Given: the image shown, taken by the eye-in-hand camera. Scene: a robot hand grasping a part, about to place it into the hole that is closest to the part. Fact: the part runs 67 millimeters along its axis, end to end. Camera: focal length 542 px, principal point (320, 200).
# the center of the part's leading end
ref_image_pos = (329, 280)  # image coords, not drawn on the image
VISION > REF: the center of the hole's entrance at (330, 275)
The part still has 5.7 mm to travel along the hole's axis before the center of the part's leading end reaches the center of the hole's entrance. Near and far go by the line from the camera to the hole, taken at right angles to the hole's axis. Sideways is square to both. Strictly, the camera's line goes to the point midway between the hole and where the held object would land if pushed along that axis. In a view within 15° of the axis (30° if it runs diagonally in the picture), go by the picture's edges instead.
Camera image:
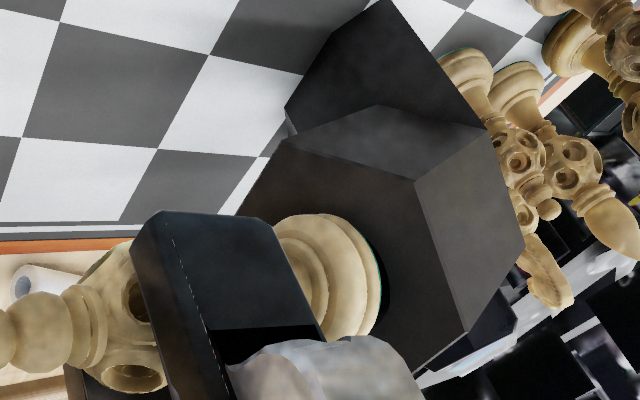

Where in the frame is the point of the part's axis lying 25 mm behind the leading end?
(234, 296)

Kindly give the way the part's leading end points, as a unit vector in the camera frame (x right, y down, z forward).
[0.67, 0.00, 0.74]

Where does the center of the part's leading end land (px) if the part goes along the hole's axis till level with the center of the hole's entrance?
(343, 269)

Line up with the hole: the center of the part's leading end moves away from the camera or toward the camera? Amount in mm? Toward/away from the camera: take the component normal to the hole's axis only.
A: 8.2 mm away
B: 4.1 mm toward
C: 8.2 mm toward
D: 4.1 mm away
D

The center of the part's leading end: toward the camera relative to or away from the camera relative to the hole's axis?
Toward

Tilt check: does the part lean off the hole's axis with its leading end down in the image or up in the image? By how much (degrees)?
Down, 19 deg
